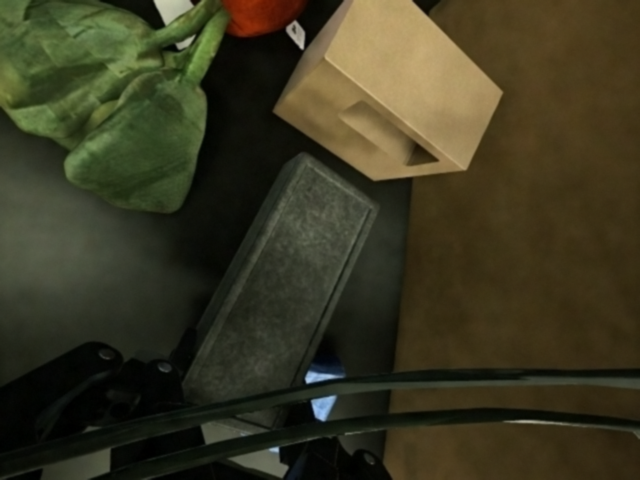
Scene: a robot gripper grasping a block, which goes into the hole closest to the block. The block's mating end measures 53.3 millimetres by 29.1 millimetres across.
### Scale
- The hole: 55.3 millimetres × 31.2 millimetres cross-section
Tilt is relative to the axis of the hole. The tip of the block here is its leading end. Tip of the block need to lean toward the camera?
Yes

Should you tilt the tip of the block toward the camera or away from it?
toward

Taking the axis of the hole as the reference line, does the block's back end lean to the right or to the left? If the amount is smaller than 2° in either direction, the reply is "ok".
ok

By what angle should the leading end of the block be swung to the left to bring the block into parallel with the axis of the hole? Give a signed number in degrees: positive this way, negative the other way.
-1

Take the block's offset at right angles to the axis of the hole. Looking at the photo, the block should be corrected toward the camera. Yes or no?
Yes

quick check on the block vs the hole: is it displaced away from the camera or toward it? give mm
away from the camera, 4.3 mm

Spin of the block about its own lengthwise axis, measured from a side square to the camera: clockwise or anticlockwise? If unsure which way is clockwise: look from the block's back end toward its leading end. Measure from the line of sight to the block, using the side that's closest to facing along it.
Clockwise

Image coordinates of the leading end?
[332, 182]

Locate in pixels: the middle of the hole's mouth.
[387, 137]

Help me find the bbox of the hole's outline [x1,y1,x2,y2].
[335, 99, 441, 167]

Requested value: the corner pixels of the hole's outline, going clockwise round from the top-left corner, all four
[335, 115], [362, 99], [441, 161], [405, 167]

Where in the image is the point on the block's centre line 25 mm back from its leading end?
[313, 222]

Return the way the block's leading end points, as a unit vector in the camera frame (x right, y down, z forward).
[0.42, -0.88, 0.23]

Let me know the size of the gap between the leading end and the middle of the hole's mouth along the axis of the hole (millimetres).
35.1 mm

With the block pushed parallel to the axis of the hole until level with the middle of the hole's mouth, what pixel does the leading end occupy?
[360, 128]
